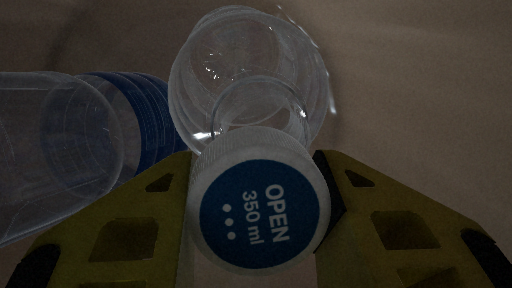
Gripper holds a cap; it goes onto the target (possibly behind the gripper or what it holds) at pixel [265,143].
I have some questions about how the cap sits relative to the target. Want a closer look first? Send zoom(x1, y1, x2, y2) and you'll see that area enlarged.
zoom(100, 30, 350, 280)
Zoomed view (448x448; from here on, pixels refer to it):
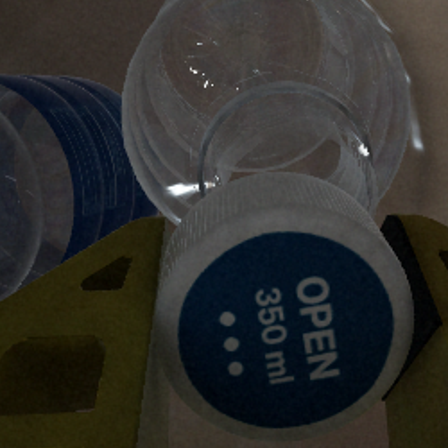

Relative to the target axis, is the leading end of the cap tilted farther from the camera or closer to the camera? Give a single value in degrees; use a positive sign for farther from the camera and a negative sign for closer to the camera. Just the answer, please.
5

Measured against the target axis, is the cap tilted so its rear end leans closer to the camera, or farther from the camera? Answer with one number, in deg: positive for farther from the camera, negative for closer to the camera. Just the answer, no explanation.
-5

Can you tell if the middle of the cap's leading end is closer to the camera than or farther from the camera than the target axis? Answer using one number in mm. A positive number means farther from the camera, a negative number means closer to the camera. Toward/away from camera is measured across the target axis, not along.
3.7

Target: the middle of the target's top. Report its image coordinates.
(296, 203)

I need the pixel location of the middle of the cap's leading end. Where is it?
(276, 281)

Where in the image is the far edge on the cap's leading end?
(303, 377)

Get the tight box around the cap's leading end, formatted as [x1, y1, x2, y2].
[161, 171, 387, 381]

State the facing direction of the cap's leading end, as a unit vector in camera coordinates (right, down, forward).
[-0.09, -0.29, 0.95]

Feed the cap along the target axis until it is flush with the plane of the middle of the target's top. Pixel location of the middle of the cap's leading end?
(266, 234)

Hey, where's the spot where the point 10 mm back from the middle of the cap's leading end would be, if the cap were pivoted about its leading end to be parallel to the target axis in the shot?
(284, 322)
